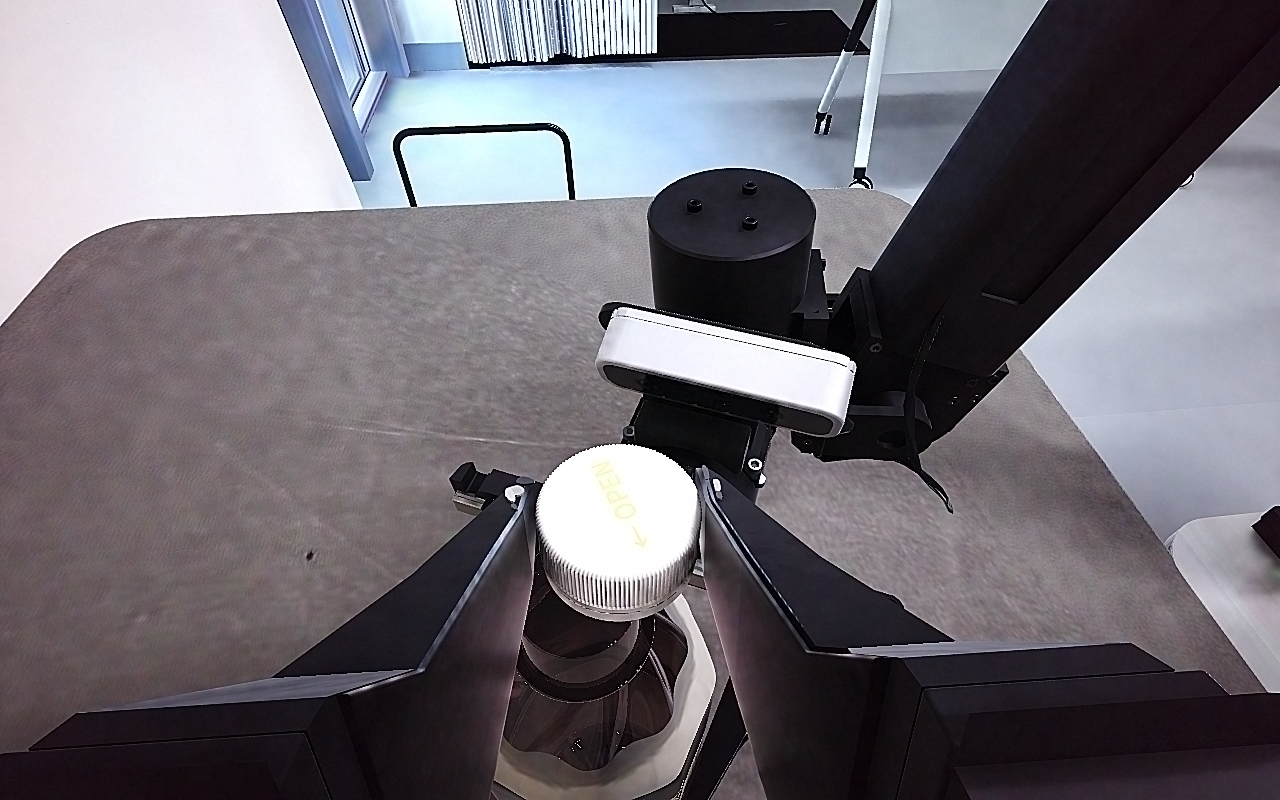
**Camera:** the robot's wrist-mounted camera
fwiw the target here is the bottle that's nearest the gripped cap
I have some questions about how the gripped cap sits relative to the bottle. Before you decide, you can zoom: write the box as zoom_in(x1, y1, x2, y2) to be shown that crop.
zoom_in(430, 390, 740, 700)
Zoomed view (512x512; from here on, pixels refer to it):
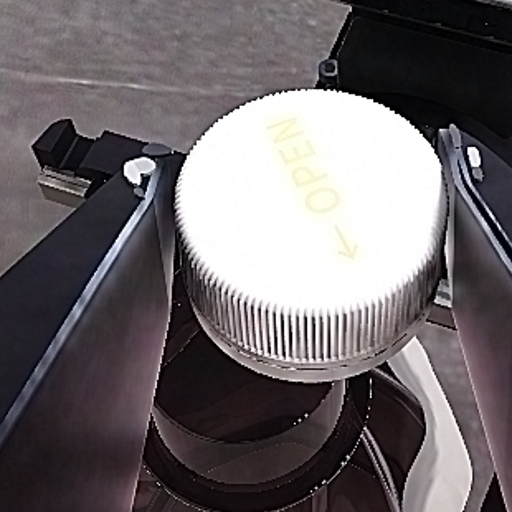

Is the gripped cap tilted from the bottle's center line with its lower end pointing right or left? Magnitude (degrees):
left, 1 deg

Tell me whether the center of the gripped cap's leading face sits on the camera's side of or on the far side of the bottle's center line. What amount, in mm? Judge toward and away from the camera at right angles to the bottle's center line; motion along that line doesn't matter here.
far side, 5.7 mm

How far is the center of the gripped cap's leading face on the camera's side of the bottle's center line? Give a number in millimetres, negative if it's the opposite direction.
-5.7

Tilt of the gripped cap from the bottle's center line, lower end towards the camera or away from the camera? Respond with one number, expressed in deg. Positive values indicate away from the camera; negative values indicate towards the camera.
-3

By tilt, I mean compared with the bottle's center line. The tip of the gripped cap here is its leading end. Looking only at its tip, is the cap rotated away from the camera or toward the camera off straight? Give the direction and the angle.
Toward the camera, 3°

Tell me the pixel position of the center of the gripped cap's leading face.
[313, 263]

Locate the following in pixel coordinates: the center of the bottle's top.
[241, 337]

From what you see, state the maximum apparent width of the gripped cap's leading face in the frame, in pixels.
253 px

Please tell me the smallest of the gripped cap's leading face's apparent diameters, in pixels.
220 px

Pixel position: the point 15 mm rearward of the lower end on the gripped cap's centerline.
[311, 188]

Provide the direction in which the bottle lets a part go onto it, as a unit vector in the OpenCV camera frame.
[-0.01, 0.67, 0.74]

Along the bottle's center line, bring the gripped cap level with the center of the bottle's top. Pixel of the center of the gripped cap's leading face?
[313, 284]

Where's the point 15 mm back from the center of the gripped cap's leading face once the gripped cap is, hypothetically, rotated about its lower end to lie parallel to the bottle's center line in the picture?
[311, 194]
